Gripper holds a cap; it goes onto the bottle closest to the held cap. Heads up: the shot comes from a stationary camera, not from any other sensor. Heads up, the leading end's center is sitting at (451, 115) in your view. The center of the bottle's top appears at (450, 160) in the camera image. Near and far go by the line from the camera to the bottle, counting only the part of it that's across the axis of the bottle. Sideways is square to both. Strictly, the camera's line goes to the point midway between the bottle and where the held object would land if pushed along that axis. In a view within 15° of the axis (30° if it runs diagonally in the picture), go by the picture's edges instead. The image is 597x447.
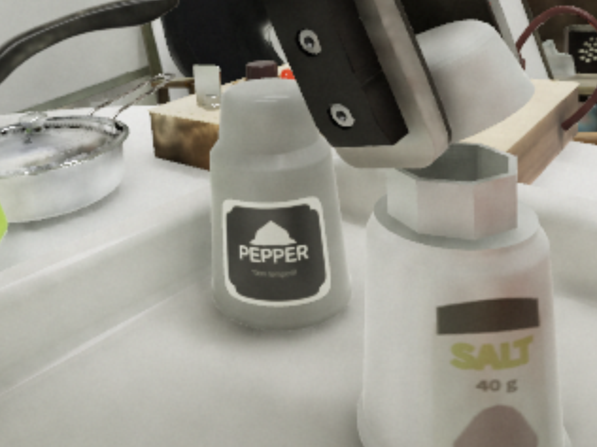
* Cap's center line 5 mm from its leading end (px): (440, 93)
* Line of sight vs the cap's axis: 73°
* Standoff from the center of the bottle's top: 11 mm
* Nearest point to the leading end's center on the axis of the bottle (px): (449, 112)
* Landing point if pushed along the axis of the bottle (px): (452, 164)
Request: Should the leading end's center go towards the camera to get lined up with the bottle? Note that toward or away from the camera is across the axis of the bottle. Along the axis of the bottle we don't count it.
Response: No
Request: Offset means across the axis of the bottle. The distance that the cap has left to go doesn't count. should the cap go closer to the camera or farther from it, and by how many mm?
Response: farther from the camera, 2 mm
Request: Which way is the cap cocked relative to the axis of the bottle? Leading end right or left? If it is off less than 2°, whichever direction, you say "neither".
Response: Right
